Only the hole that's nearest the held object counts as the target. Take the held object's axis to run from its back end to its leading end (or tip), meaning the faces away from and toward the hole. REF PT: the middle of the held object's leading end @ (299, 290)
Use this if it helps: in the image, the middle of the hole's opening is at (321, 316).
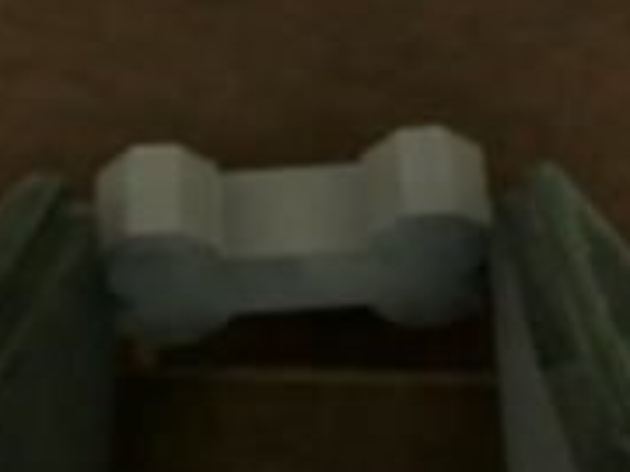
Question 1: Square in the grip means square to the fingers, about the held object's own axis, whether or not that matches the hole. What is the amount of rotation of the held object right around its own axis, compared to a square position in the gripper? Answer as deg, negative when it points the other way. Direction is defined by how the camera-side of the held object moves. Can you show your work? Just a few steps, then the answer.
Across its leading end, its midline runs from (133, 302) to (464, 278)
Square in the fingers, that would run from (134, 296) to (465, 284)
So it's rolled about 2° right
Answer: 2

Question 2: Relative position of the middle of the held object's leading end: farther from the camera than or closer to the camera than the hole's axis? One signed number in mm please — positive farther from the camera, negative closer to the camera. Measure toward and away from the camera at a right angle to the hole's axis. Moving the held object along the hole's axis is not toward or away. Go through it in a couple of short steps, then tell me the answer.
Leading end at (299, 290), hole at (321, 316)
Gap along the axis ≈ 5.2 mm
Pushed straight in, it lands at (302, 322)
Its miss has a component of 4.7 px closer to the camera
Scale that way ≈ 9.47 px/mm
Offset = 4.7 / 9.47 = 0.5 mm
Answer: -0.5

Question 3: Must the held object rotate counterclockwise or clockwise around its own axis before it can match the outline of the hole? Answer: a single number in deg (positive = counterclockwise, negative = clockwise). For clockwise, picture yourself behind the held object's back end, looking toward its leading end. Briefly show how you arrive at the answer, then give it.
Across its leading end, its midline runs from (133, 302) to (464, 278)
Matched to the hole, that would run from (135, 286) to (465, 294)
So it's rolled about 6° counterclockwise
Answer: -6

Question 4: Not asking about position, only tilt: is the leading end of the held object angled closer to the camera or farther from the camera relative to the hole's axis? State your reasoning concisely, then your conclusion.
If it were straight, the held object would be seen about 34° from end-on
It's seen about 30° from end-on
Its back end leans 34 - 30 = 4° closer to the camera, so its leading end points farther from the camera
Answer: Farther

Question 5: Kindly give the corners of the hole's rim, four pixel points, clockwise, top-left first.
(148, 262), (502, 269), (504, 373), (132, 364)

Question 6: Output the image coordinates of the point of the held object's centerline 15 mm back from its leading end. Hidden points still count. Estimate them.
(291, 196)

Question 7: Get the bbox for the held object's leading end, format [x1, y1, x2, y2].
[132, 229, 470, 353]

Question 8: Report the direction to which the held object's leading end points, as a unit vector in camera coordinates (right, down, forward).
[0.02, 0.66, 0.75]

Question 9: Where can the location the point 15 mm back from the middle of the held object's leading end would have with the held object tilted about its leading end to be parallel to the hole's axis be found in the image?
(291, 186)

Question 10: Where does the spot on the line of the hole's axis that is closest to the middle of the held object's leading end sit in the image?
(319, 283)
